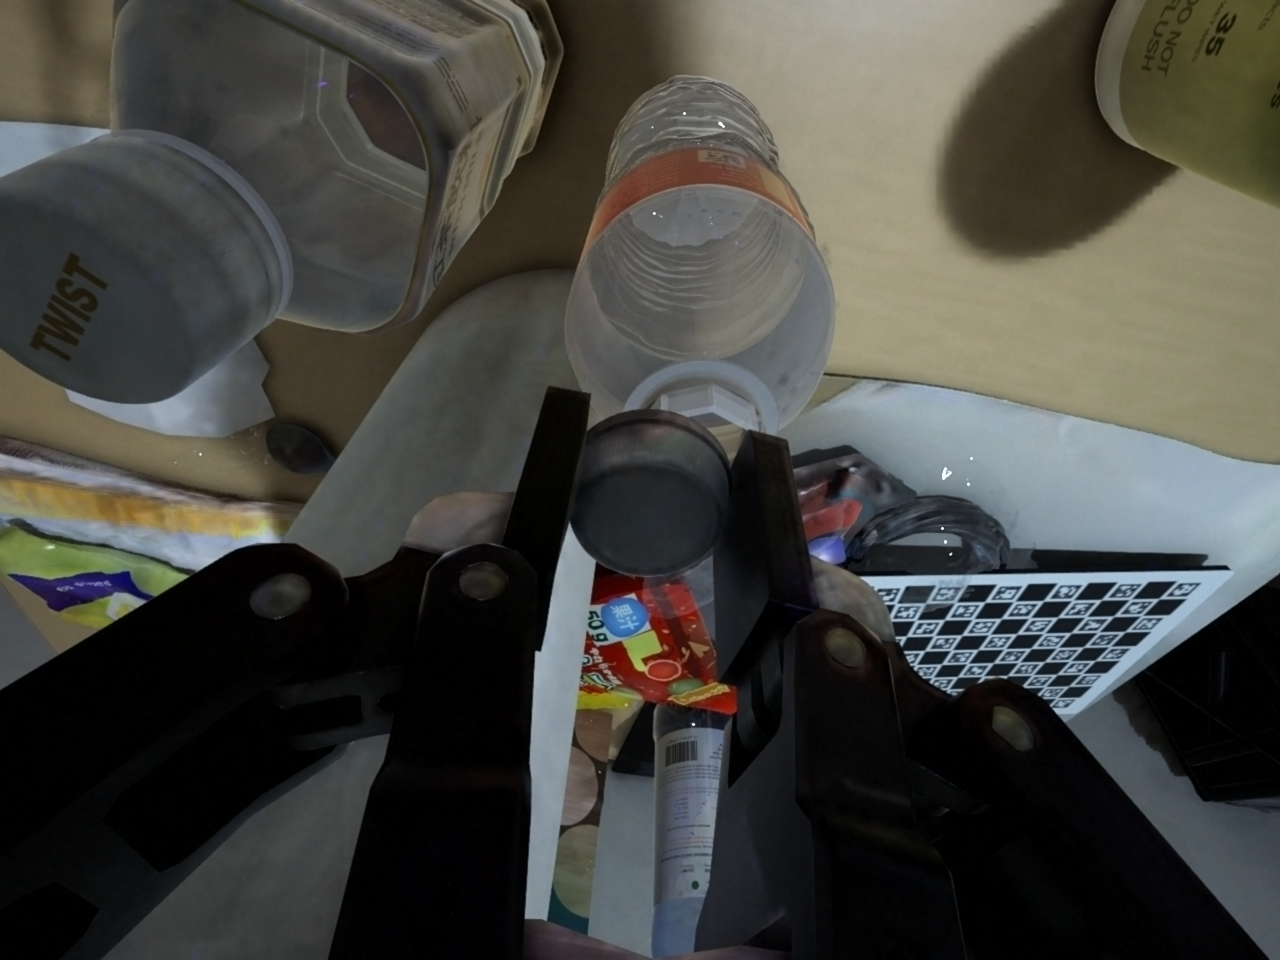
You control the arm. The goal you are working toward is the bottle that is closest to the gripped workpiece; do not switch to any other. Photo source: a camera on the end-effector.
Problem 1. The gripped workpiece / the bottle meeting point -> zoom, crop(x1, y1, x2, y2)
crop(490, 270, 870, 650)
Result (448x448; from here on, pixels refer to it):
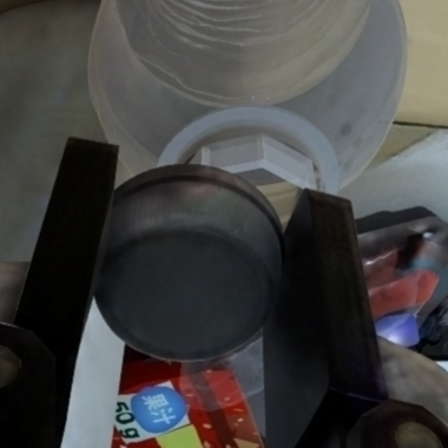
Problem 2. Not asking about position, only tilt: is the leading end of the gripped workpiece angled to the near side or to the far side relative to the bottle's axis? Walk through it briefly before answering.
If it were straight, the gripped workpiece would be seen about 42° from end-on
It's seen about 37° from end-on
Its tail end leans 42 - 37 = 5° to the near side, so its leading end points to the far side
Answer: Far side
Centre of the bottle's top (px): (247,223)
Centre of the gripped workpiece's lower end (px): (187,249)
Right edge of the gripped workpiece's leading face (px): (286,248)
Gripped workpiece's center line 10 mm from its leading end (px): (185,292)
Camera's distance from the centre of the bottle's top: 11.3 cm
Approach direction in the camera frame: [0.05, -0.66, 0.75]
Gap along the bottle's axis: 6.5 mm
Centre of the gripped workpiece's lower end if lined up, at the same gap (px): (248,251)
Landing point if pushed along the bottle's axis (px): (188,222)
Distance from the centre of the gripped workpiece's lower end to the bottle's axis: 9.4 mm
